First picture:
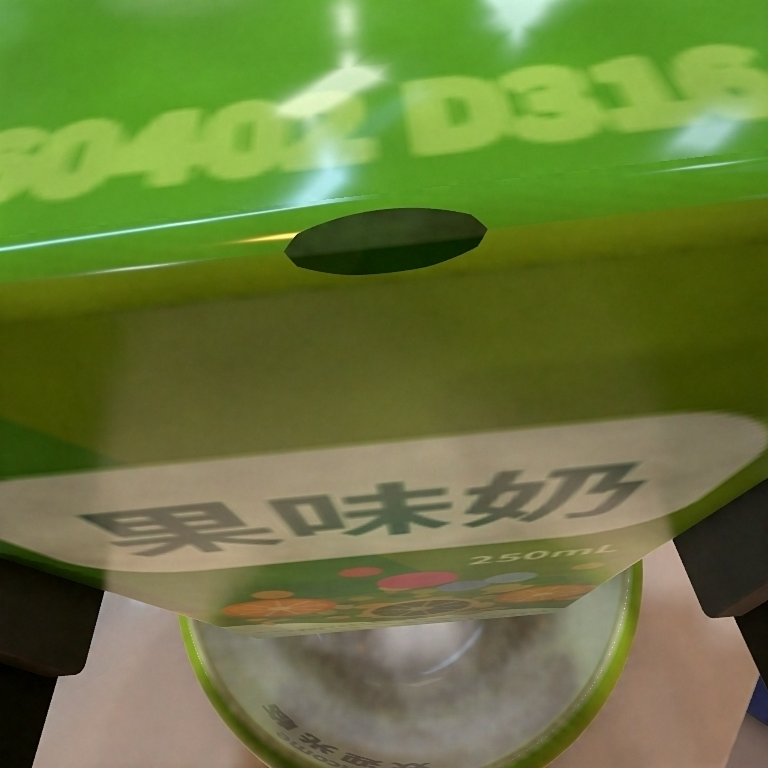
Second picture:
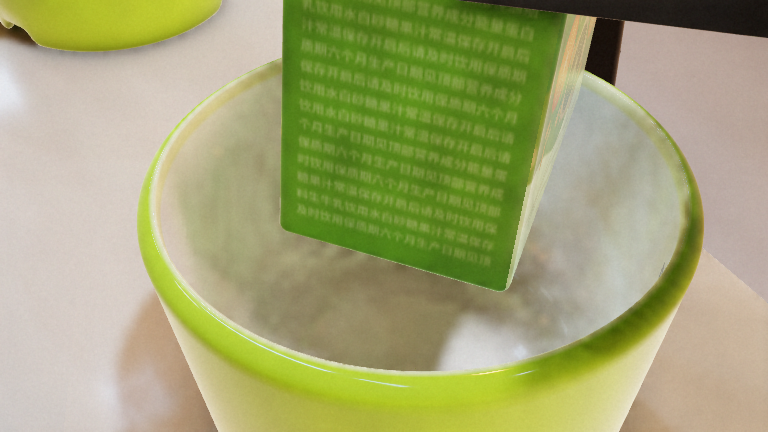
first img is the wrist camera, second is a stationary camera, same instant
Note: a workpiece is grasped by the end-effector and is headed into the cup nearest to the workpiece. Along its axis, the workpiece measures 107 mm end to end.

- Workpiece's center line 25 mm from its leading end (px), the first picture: (390,489)
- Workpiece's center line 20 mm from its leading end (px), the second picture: (453,73)
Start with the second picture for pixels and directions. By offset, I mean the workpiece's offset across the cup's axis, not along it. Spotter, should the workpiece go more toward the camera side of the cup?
No
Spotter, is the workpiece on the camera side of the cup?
Yes
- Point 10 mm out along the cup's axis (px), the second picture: (418,131)
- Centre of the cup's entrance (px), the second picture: (418,172)
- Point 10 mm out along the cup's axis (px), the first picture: (393,497)
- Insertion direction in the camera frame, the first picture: [0.11, 0.58, 0.81]
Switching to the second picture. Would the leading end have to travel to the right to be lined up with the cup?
No
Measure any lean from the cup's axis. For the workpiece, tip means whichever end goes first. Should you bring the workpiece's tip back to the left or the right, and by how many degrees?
The right, 5°
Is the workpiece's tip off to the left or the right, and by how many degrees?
The left, 5°
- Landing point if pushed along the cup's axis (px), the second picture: (440,176)
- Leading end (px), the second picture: (441,160)
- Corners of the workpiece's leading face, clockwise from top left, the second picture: (392,54), (577,99), (506,299), (276,233)
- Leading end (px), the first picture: (398,526)
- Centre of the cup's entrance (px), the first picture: (397,514)
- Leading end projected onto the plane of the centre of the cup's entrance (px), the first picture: (399,532)
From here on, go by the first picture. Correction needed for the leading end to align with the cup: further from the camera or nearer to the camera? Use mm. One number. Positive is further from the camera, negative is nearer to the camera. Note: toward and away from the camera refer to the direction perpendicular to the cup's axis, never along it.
+4.6
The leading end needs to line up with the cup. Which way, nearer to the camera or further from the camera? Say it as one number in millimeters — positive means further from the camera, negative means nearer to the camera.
+4.6
